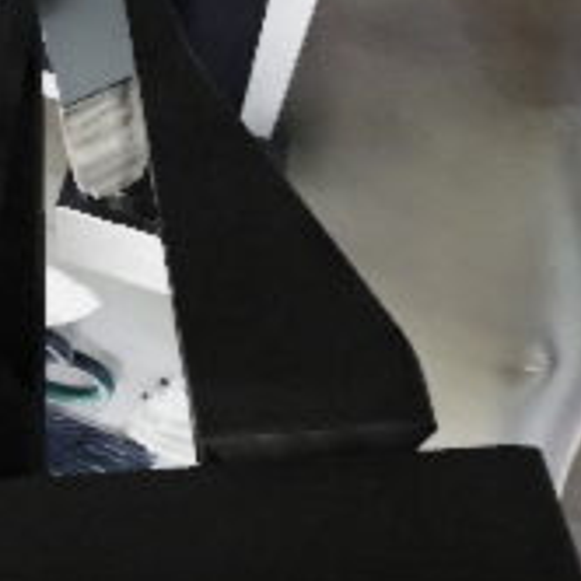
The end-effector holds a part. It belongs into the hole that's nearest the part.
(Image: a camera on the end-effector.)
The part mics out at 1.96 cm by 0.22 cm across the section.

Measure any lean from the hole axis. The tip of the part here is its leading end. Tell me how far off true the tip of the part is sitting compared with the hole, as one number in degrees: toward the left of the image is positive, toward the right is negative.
-6.5°

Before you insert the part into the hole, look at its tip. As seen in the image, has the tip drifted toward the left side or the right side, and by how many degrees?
The right side, 6.5 degrees

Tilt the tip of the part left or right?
Left

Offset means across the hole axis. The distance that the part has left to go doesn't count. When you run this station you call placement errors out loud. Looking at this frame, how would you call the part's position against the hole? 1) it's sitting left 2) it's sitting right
1

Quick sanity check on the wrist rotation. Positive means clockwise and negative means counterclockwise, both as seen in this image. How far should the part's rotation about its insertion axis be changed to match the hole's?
40.0°

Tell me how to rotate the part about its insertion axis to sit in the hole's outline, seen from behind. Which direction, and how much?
Clockwise, 40.0 degrees
